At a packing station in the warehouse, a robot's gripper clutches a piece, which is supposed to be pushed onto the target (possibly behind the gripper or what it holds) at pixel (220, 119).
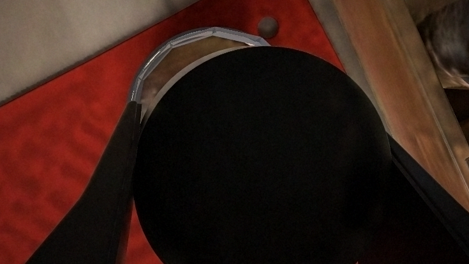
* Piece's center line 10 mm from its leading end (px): x=265, y=177
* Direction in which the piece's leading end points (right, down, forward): [-0.17, -0.13, 0.98]
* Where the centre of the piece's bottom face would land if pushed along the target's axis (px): x=242, y=154
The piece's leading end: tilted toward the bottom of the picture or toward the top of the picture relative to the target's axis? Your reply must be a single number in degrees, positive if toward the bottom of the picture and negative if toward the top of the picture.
-3
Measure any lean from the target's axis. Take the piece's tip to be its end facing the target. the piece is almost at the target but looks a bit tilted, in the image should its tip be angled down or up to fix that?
its tip should be angled down.
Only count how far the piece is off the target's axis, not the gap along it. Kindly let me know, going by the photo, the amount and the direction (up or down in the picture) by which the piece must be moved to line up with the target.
Up, 8.6 mm
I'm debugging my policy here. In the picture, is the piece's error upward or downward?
Downward
